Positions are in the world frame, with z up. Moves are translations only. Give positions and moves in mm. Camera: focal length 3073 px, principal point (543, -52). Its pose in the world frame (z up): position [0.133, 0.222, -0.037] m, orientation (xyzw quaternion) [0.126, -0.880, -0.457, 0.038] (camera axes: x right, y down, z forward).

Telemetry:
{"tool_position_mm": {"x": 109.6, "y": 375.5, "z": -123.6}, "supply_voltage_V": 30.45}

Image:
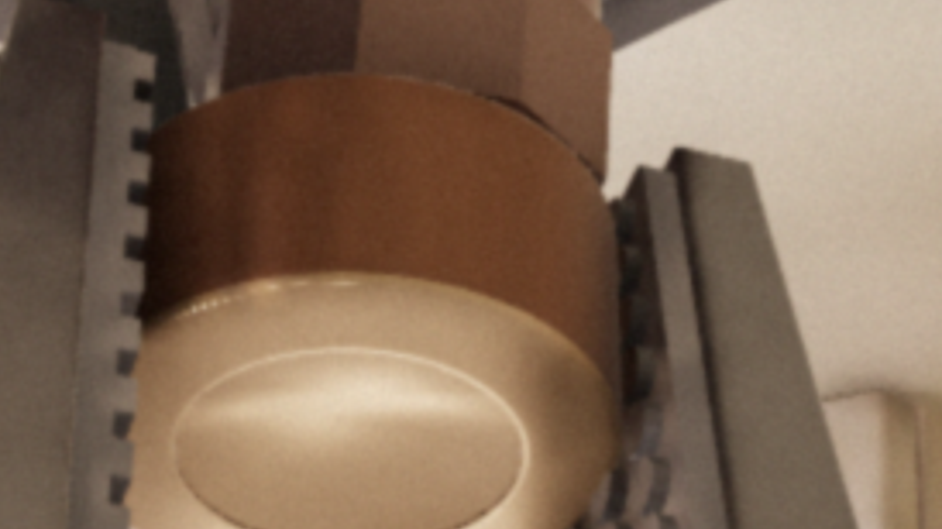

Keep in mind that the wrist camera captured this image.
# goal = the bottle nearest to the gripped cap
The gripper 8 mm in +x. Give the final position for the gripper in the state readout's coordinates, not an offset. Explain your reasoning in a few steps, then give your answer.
Now at {"x": 109.6, "y": 375.5, "z": -123.6}
Move by {"x": 8.0, "y": 0.0, "z": 0.0}
x: 109.6 + 8.0 = 117.6
y: 375.5 + 0.0 = 375.5
z: -123.6 + 0.0 = -123.6
Final answer: {"x": 117.6, "y": 375.5, "z": -123.6}
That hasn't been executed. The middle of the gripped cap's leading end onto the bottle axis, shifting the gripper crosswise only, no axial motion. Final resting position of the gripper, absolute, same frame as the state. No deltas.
{"x": 107.7, "y": 375.1, "z": -123.6}
